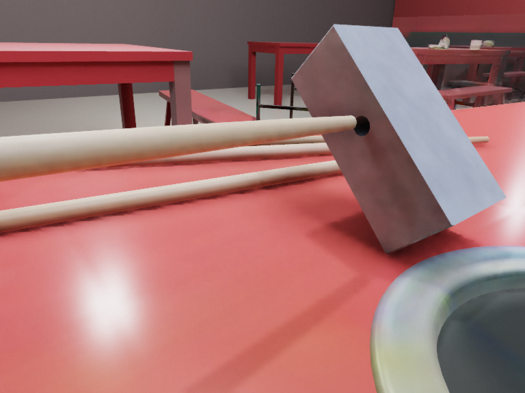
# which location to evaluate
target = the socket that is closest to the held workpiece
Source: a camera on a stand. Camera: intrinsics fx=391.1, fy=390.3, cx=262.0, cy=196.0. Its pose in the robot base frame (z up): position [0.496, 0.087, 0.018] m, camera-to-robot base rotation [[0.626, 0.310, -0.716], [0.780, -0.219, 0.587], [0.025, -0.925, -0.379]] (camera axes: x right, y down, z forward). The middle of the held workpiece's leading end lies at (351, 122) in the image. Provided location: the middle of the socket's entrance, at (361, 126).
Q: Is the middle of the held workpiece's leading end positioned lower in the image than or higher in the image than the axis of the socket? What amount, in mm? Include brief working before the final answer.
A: Leading end at (351, 122), socket at (361, 126)
Gap along the axis ≈ 5.8 mm
Pushed straight in, it lands at (363, 120)
Its miss has a component of 5.2 px up in the image
Scale that way ≈ 3.19 px/mm
Offset = 5.2 / 3.19 = 1.6 mm
So: Higher, 1.6 mm

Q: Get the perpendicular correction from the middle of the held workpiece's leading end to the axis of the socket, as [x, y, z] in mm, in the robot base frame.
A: [-0.6, 0.0, -1.9]

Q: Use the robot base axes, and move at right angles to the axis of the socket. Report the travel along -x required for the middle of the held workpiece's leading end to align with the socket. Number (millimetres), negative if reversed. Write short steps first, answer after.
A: Move down in the image ≈ 1.6 mm, along [0.31, 0.00, -0.95]
Move farther from the camera ≈ 1.1 mm, along [-0.95, 0.00, -0.31]
x: 1.6 × 0.31 + 1.1 × -0.95 = -0.5 mm
So: 0.5

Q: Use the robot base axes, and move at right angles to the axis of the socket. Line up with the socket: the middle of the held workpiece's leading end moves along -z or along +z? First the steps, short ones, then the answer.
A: Move down in the image ≈ 1.6 mm, along [0.31, 0.00, -0.95]
Move farther from the camera ≈ 1.1 mm, along [-0.95, 0.00, -0.31]
z: 1.6 × -0.95 + 1.1 × -0.31 = -1.9 mm
So: -z

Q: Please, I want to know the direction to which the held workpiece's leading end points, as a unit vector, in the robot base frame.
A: [-0.08, 1.00, -0.06]

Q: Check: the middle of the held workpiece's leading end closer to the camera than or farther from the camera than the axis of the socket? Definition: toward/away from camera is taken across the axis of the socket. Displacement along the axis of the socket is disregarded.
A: Closer

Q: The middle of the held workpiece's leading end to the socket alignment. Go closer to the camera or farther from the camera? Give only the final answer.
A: Farther

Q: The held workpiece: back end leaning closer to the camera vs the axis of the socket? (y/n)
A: Yes

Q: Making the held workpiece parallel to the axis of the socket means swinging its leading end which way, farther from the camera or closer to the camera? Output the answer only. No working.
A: Closer

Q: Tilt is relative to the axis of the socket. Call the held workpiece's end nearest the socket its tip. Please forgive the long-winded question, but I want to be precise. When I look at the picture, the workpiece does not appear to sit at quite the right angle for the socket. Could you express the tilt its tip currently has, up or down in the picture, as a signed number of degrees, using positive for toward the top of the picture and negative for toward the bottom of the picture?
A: -2°

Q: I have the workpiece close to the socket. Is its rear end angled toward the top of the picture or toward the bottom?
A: Top

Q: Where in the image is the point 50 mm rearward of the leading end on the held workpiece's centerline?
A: (222, 136)

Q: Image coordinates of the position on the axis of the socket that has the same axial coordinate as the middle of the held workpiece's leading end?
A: (349, 128)
